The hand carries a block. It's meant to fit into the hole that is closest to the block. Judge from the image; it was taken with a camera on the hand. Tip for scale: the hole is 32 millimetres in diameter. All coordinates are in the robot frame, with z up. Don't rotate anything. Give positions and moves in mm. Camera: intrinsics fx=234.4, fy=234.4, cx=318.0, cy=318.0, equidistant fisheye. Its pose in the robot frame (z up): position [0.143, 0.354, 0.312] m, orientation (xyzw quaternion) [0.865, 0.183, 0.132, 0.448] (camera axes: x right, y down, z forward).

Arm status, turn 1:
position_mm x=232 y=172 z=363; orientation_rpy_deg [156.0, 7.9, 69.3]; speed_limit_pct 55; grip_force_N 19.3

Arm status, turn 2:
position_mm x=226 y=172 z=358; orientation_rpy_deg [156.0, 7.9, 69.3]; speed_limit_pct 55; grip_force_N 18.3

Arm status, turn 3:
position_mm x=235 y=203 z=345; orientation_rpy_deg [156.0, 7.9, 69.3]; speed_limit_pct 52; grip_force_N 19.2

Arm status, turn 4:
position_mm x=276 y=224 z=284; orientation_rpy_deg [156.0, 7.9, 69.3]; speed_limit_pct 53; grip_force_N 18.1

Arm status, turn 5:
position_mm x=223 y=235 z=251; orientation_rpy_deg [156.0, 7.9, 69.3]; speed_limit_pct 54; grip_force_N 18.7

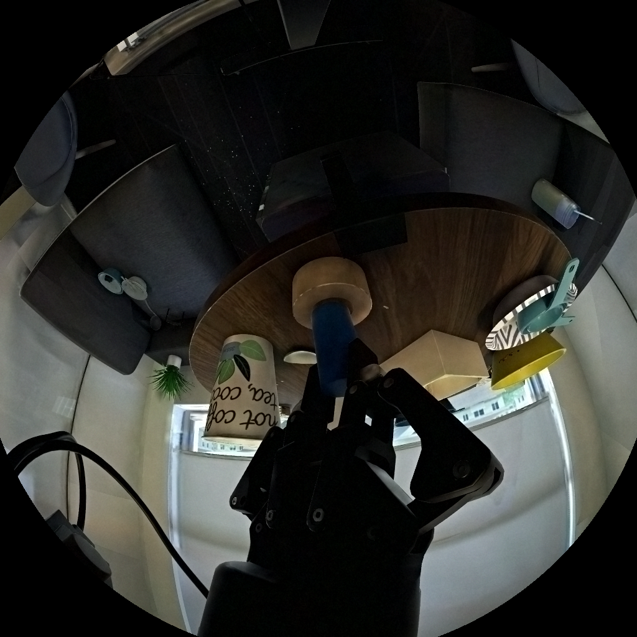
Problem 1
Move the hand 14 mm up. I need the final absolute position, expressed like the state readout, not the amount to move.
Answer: x=223 y=235 z=265
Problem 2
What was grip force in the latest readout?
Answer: 18.7 N
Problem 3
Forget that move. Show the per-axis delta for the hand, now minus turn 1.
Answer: x=-9 y=63 z=-112
